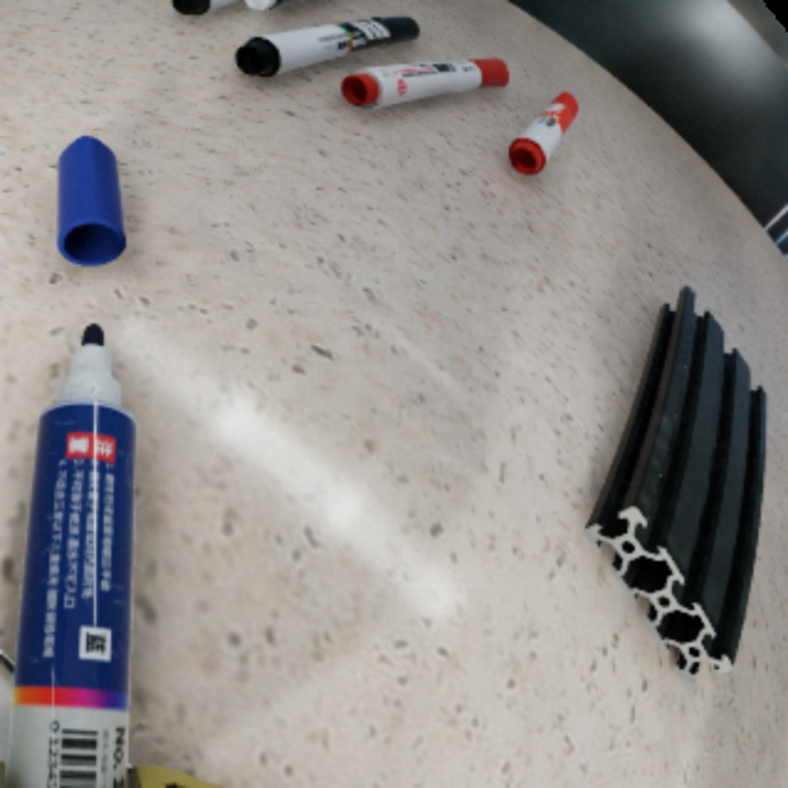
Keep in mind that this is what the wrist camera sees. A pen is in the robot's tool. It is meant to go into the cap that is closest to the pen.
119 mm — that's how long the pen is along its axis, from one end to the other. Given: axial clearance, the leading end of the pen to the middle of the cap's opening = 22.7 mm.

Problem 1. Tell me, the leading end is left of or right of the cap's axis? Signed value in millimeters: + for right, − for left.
0
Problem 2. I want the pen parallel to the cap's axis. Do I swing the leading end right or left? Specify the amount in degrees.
left, 6 degrees
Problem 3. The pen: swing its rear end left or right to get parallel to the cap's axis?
right
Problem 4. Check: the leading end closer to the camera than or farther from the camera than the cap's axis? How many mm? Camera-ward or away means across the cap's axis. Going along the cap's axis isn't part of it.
farther, 2 mm
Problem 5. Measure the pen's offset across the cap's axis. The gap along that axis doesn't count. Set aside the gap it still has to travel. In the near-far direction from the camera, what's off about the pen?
It's too far from the camera.
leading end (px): [94, 325]
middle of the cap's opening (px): [91, 243]
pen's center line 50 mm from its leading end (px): [78, 558]
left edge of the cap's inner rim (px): [63, 245]
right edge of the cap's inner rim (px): [119, 242]
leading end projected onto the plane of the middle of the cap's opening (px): [90, 250]
